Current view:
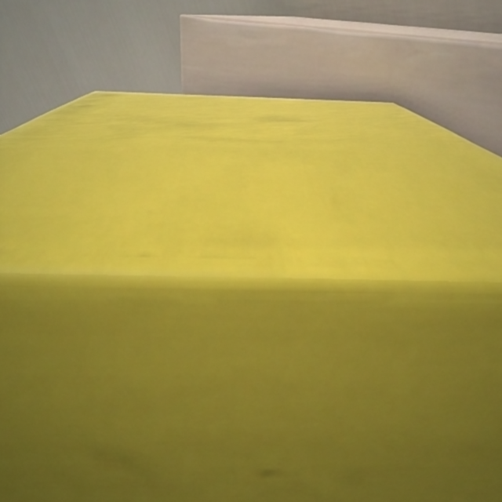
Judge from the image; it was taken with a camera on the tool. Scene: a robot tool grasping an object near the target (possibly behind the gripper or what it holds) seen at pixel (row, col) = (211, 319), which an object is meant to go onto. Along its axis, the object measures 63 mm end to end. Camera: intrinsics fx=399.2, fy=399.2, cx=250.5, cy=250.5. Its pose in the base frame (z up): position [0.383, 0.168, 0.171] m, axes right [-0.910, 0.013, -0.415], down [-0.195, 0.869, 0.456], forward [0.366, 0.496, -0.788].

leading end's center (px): [241, 232]
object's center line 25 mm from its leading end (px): [243, 297]
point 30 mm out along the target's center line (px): [275, 270]
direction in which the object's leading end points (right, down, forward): [-0.03, -0.49, 0.87]
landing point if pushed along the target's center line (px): [269, 205]
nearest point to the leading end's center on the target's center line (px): [297, 241]

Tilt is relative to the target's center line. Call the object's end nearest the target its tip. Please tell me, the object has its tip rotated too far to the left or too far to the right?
Too far to the left.

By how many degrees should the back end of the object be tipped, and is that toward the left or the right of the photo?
26°, toward the left.

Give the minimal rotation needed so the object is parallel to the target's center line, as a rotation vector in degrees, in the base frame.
[0, 26, 0]

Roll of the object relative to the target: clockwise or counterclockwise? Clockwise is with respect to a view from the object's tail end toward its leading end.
counterclockwise

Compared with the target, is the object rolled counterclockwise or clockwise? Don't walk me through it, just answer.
counterclockwise

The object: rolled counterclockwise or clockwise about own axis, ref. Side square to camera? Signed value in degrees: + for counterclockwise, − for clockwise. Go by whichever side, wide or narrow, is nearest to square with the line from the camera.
-3

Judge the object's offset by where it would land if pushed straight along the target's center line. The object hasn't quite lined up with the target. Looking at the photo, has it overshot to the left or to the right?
It has overshot to the left.

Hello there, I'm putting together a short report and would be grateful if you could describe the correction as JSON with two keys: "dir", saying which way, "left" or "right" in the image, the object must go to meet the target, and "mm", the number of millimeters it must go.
{"dir": "right", "mm": 13.4}

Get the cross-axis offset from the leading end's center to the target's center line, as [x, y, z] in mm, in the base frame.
[-13.4, -0.7, 0.0]

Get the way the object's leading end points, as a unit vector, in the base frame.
[0.44, 0.00, -0.90]
